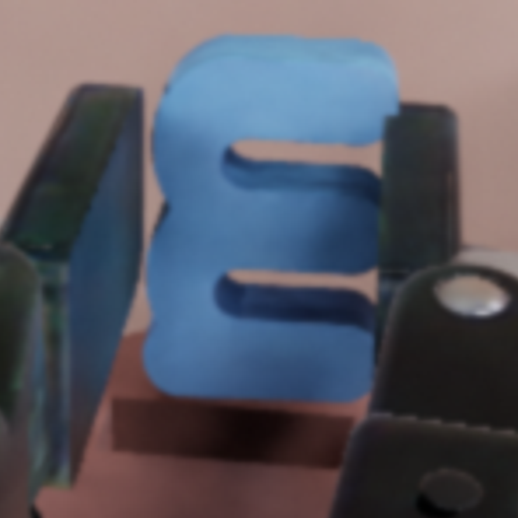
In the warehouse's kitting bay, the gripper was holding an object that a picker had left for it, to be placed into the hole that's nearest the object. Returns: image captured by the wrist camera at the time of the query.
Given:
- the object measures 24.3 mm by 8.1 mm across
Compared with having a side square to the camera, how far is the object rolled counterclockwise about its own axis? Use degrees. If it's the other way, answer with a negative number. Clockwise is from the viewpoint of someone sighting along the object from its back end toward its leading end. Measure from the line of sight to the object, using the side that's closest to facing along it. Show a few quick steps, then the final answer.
Across its leading end, its midline runs from [155, 375] to [363, 389]
Square to the camera, that would run from [155, 376] to [363, 388]
So it's rolled about 2° clockwise
So: -2
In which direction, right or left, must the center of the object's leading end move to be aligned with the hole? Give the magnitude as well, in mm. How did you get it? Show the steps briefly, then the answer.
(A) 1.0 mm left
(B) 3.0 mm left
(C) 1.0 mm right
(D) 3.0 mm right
Leading end at [259, 382], hole at [228, 432]
Gap along the axis ≈ 5.0 mm
Pushed straight in, it lands at [257, 426]
Its miss has a component of 28.7 px right
Scale that way ≈ 9.63 px/mm
Offset = 28.7 / 9.63 = 3.0 mm
So: B
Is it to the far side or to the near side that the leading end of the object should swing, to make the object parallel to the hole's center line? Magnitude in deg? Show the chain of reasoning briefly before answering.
Leading end at [259, 382]
30 mm back along its center line: [277, 108]
If it were straight, that would be at [275, 111]
The difference has a component of 2.8 px to the far side
At about 3.73 px/mm, that's 2.8 / 3.73 = 0.8 mm
Its back end leans asin(0.8 / 30) = 2° that way, so its leading end points to the near side
So: Far side, 2°
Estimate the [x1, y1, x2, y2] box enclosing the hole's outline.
[94, 397, 355, 471]
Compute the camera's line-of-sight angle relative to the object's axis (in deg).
61°
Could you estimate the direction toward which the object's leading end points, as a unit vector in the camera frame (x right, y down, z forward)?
[-0.07, 0.98, 0.21]
